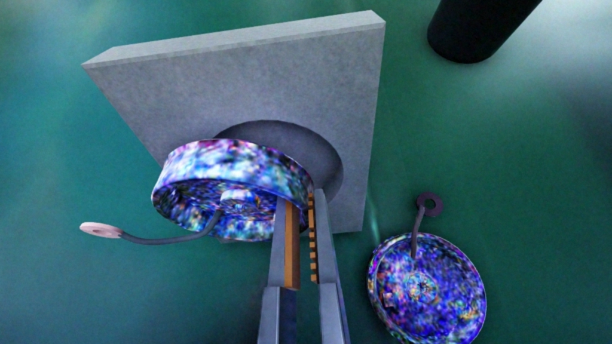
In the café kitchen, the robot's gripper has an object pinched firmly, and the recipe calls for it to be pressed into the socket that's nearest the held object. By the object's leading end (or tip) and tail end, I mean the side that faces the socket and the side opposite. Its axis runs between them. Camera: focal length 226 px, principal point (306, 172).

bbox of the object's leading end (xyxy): [169, 136, 311, 211]
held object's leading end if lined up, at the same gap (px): (272, 189)
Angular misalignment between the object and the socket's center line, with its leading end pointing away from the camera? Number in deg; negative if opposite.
-11
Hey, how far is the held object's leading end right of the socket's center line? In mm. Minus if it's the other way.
-15.6
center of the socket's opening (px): (273, 180)
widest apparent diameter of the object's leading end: 145 px
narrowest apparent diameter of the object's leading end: 72 px
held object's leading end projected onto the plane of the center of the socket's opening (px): (245, 174)
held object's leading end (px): (244, 183)
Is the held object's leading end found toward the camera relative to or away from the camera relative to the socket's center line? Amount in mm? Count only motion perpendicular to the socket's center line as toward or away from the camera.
toward, 1.4 mm
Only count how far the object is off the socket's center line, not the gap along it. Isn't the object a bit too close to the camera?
Yes
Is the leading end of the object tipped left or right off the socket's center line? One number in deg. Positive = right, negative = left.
1
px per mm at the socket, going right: 1.8
